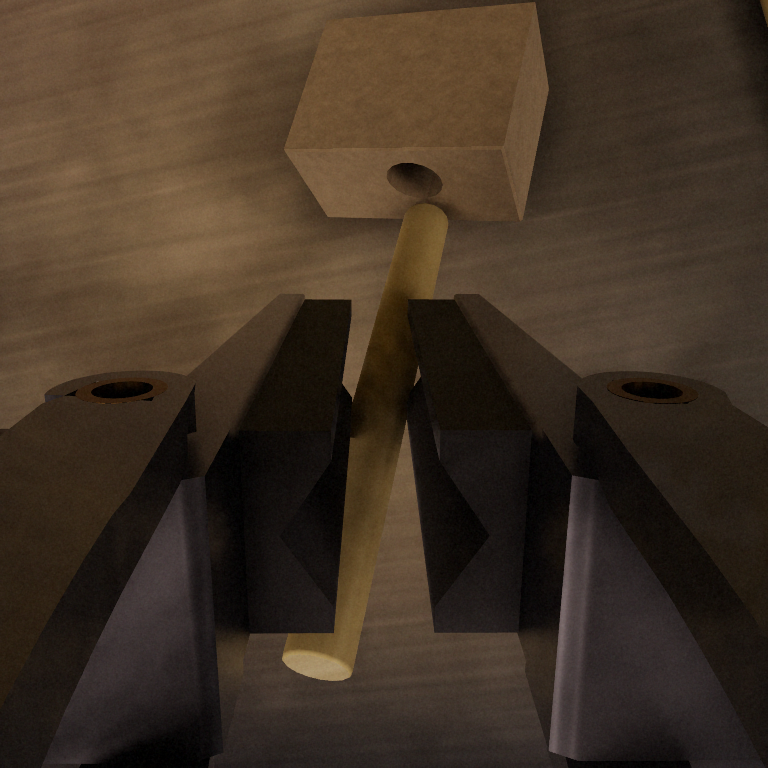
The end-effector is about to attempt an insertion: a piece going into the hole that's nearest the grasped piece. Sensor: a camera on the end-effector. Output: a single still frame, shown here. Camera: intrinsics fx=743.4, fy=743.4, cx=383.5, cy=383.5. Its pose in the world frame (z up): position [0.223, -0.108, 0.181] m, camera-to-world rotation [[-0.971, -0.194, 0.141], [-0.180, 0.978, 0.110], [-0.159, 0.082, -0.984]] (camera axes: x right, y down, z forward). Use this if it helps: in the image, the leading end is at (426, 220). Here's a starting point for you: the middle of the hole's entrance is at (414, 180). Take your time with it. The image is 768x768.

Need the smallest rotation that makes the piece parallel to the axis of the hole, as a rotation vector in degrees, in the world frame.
[-20, 1, -3]
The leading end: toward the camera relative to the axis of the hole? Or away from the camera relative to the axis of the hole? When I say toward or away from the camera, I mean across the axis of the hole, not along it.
Away
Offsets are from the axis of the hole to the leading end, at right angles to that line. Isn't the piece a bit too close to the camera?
No
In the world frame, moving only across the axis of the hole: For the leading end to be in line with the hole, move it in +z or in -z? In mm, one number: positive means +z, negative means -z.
8.6
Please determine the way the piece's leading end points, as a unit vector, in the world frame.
[0.05, -0.70, -0.71]
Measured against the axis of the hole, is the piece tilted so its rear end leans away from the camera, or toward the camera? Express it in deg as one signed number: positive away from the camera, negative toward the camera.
-21
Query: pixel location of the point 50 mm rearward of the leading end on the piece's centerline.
(380, 408)
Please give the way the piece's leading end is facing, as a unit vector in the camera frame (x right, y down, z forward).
[0.19, -0.76, 0.63]
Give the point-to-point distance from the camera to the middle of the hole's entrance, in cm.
15.1 cm
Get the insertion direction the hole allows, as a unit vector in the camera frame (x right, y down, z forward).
[0.23, -0.92, 0.31]
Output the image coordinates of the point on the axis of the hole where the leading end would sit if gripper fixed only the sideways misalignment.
(411, 191)
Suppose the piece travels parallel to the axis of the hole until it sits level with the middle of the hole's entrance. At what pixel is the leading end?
(428, 210)
